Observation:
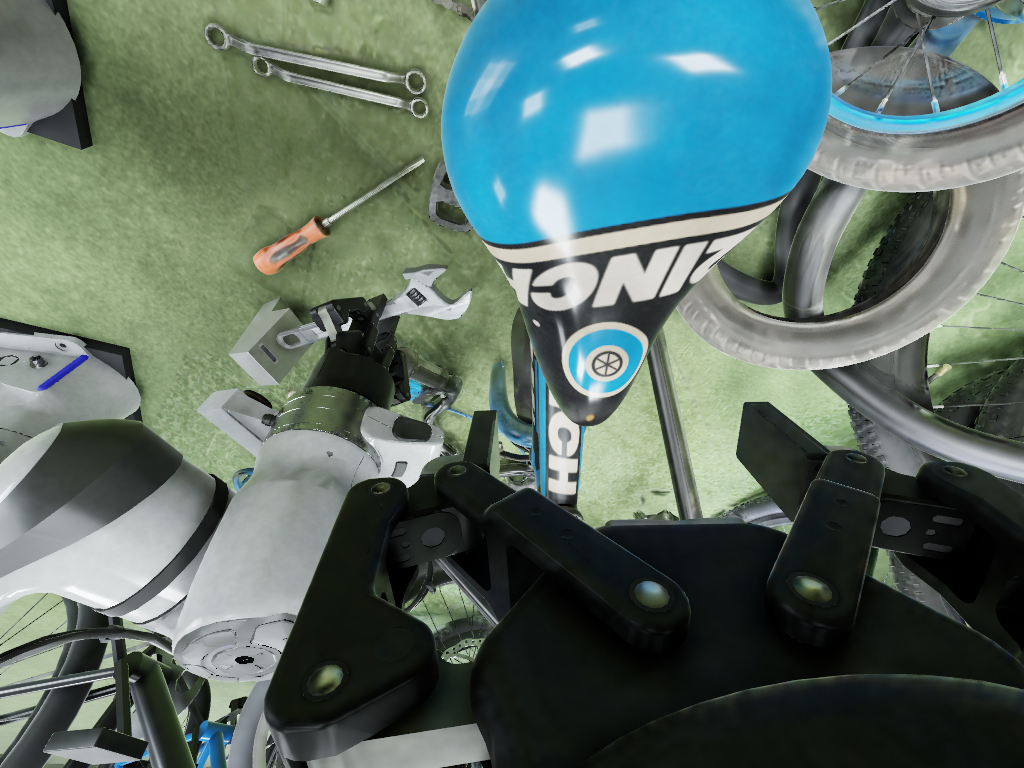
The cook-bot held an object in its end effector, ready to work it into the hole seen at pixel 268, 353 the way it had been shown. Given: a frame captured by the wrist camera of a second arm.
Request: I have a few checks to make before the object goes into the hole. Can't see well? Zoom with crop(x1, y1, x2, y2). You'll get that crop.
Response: crop(230, 290, 330, 390)
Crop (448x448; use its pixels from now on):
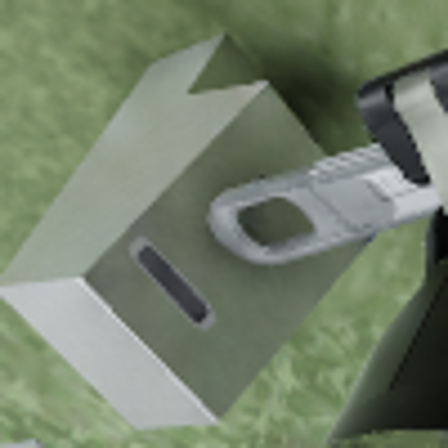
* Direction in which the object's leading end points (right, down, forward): [-0.93, 0.20, 0.32]
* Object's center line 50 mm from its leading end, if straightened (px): (350, 222)
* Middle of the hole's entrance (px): (173, 284)
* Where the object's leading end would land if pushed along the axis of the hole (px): (211, 239)

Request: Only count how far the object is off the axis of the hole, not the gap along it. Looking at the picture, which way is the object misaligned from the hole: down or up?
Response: Up

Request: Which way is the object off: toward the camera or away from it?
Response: Away from the camera, 14 mm.

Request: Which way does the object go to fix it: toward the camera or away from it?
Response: Toward the camera, 14 mm.

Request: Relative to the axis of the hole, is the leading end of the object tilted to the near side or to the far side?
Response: Near side

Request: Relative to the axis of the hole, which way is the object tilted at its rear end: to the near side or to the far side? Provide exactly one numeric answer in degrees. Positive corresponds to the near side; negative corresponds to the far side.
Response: -8
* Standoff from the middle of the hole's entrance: 5 mm

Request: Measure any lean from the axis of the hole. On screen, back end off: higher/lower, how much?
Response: Higher, 8°

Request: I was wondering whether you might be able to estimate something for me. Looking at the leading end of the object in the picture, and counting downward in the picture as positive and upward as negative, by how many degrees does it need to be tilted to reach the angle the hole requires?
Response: -8°
